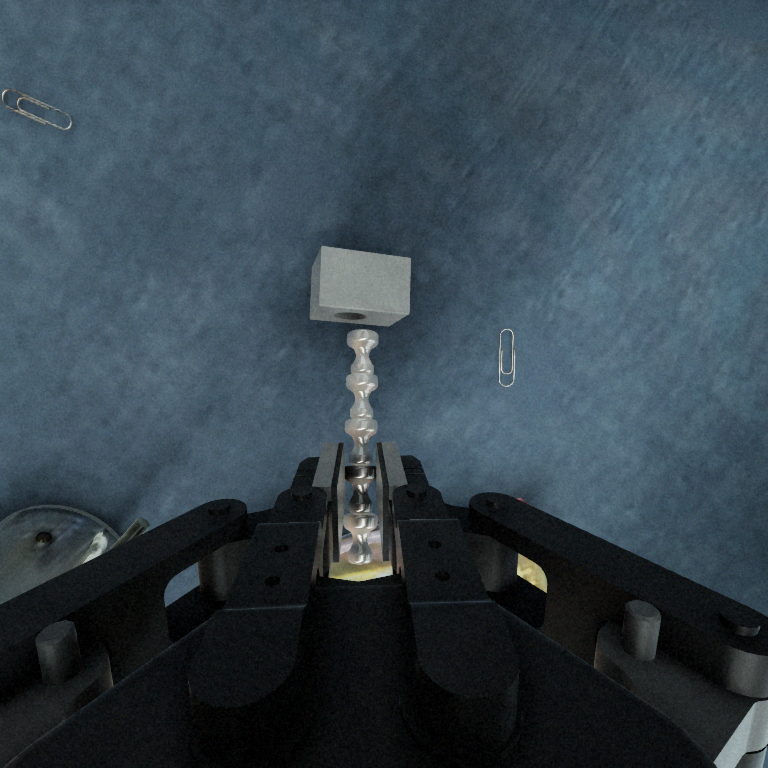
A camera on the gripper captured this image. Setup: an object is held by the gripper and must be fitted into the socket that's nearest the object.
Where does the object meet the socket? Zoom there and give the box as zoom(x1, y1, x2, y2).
zoom(290, 270, 480, 460)
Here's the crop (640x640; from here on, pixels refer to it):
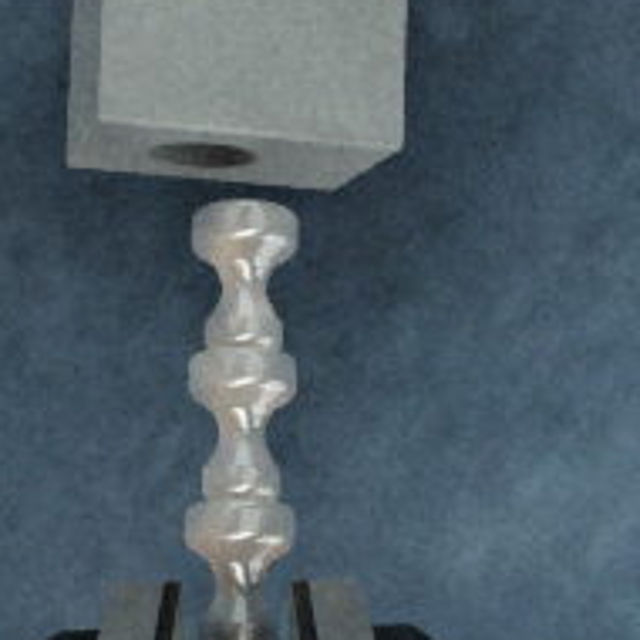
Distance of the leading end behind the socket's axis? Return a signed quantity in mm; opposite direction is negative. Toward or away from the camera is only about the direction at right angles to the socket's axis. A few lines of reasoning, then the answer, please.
Leading end at (245, 213), socket at (203, 155)
Gap along the axis ≈ 6.4 mm
Pushed straight in, it lands at (247, 155)
Its miss has a component of 1.6 px toward the viewer
Scale that way ≈ 1.97 px/mm
Offset = 1.6 / 1.97 = 0.8 mm
=> -0.8
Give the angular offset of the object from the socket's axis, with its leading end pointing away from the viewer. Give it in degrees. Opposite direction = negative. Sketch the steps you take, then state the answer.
If it were straight, the object would be seen about 80° from end-on
It's seen about 72° from end-on
Its back end leans 80 - 72 = 8° toward the viewer, so its leading end points away from the viewer
=> 8
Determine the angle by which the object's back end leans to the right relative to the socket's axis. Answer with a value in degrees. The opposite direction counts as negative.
1
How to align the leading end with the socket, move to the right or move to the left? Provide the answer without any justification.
Left
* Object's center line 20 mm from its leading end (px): (242, 393)
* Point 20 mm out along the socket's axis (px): (196, 336)
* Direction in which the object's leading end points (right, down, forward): [0.00, -0.98, 0.20]
